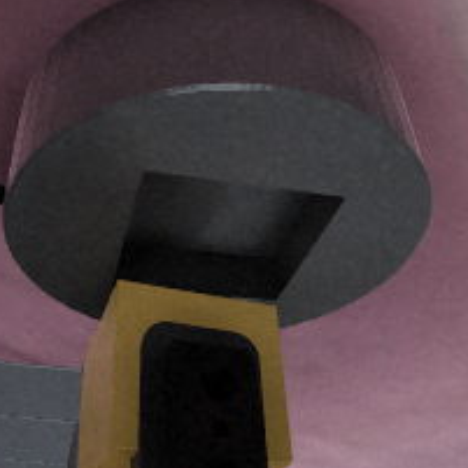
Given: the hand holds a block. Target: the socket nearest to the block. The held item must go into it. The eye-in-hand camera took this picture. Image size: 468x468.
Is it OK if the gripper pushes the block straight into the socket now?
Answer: No. Swing the block's rear end 4 deg further from the camera, pivoting on its leading end. Twist it 6 deg anticlockwise, as seen from its rear end. Move the block 10.2 mm to the right and 17.0 mm nearer to the camera. Then guide it straight in.
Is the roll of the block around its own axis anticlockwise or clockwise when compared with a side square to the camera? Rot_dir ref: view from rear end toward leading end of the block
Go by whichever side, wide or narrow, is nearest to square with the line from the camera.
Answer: clockwise
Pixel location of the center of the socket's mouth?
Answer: [219, 245]
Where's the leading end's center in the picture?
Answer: [173, 335]
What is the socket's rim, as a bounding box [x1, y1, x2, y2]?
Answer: [112, 170, 346, 300]
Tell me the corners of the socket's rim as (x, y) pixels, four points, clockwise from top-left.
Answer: [142, 170], [346, 197], [276, 300], [112, 286]
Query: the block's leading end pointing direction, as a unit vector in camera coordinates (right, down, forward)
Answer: [-0.05, -0.77, 0.64]
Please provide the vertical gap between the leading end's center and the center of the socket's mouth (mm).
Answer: 11.2
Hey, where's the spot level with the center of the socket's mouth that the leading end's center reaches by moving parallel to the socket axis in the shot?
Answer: [172, 289]
